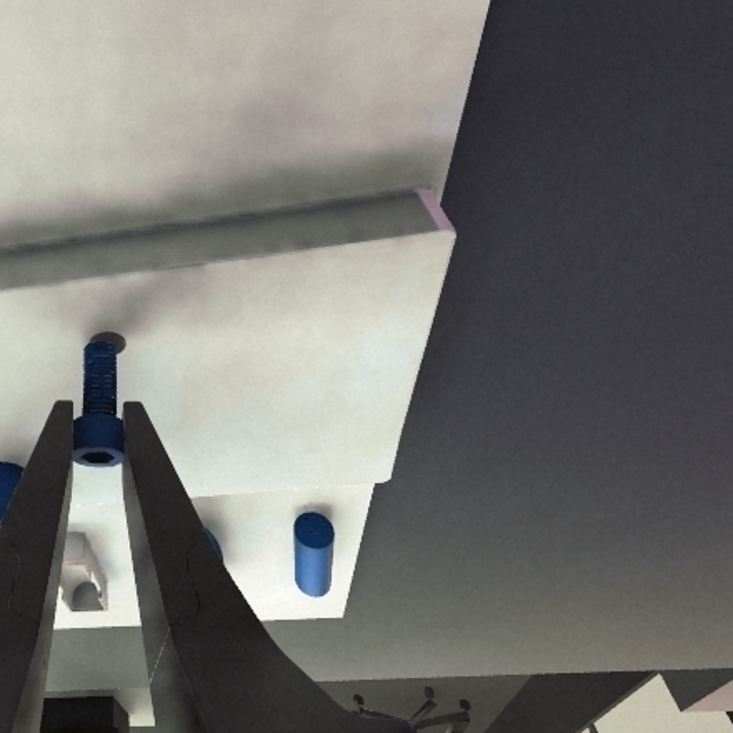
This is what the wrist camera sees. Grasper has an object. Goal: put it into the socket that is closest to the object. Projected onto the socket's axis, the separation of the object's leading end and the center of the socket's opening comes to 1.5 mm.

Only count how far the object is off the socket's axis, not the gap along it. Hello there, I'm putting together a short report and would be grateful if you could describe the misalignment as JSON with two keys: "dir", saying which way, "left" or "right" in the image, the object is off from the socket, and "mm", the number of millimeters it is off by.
{"dir": "left", "mm": 1.9}

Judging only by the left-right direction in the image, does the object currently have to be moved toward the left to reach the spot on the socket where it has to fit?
No

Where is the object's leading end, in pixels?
(100, 347)

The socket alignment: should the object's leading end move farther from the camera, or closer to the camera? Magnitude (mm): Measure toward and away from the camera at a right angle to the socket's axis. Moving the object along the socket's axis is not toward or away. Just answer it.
farther, 0.4 mm

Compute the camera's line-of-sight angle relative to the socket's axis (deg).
50°

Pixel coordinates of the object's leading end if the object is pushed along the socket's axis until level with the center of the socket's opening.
(100, 343)

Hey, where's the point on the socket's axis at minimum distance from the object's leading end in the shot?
(107, 348)

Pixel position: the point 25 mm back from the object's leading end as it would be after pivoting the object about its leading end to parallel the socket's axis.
(100, 436)

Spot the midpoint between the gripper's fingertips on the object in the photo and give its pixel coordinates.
(92, 412)

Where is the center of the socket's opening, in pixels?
(107, 344)

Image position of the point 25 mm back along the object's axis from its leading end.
(98, 444)

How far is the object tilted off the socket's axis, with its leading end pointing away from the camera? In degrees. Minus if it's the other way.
-9

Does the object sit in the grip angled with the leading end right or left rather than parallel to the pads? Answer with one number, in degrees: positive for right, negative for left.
2
